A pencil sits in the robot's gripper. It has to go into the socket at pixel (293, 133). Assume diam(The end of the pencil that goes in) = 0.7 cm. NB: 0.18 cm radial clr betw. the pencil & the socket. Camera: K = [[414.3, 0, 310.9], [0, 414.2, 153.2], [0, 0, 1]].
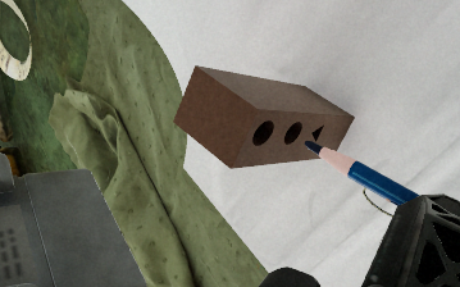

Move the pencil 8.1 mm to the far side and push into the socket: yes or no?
No. Tilt the pencil's back end 5.0° toward the bottom of the picture, pivoting on its leading end. Then make that move, and slide it straight in.
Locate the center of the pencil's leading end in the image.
(305, 142)
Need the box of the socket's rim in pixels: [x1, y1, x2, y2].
[284, 121, 302, 144]
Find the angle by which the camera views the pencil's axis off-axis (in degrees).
66.4°
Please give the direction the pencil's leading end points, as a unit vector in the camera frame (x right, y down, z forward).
[-0.80, -0.46, 0.38]
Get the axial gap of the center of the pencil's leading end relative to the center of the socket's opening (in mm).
10.5 mm
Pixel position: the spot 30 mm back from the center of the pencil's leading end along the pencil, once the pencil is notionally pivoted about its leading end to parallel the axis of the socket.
(368, 186)
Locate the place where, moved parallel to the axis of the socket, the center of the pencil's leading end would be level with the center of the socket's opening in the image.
(285, 128)
